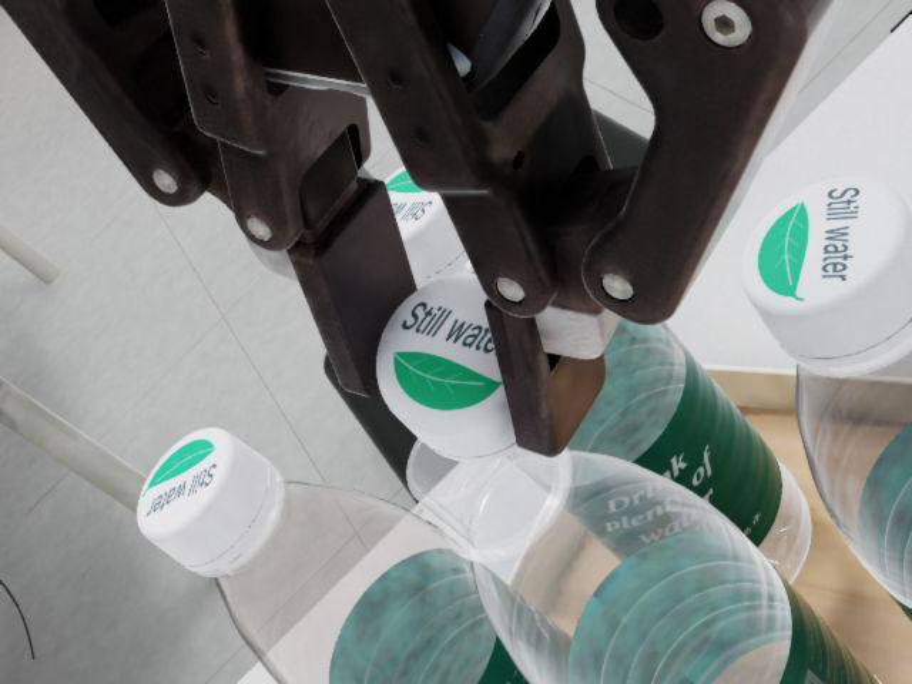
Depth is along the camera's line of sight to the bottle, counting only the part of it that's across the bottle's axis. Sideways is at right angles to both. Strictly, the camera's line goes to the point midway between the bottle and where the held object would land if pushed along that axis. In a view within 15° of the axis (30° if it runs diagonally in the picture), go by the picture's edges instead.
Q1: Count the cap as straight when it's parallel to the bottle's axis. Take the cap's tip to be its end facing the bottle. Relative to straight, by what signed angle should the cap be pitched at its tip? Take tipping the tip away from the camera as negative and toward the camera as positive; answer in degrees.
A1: +22.5°
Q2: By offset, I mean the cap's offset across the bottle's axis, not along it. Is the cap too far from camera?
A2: No
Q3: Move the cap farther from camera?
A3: Yes
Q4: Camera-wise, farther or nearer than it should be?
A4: Nearer
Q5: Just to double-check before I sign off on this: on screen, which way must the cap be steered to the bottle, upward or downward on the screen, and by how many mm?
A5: Downward, 13.4 mm
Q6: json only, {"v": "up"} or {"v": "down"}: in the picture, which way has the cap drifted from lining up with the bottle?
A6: {"v": "up"}
